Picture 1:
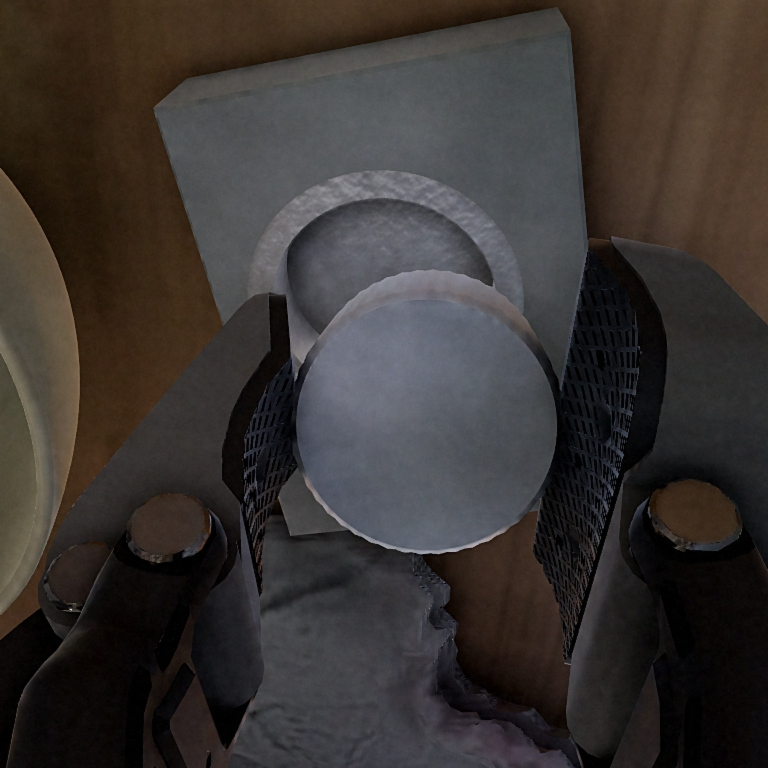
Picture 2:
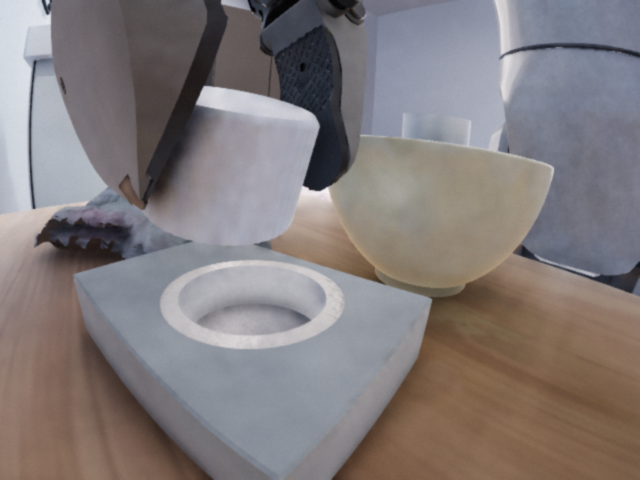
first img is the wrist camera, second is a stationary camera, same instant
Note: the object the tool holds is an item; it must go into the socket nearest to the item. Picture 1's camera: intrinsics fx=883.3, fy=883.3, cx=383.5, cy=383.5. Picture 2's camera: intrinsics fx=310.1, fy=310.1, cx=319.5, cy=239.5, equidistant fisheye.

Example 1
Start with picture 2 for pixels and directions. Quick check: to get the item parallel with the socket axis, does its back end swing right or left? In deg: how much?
left, 9°
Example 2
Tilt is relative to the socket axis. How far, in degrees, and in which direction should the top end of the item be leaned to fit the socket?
9° to the left
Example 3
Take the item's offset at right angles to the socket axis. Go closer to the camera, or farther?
Farther.
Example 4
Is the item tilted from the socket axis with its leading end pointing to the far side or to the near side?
far side
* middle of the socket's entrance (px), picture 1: [384, 305]
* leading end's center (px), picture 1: [429, 386]
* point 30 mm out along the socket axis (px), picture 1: [369, 392]
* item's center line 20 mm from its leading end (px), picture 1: [426, 420]
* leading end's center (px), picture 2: [217, 200]
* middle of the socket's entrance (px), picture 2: [252, 293]
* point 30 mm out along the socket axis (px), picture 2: [251, 181]
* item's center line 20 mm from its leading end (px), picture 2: [232, 116]
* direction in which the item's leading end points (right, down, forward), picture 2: [-0.28, 0.83, 0.48]
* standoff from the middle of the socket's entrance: 26.0 mm
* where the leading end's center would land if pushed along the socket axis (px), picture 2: [221, 300]
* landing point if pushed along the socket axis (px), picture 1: [433, 311]
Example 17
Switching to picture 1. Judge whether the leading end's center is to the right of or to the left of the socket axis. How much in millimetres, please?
right, 9.0 mm
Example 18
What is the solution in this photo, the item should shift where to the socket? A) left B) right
A
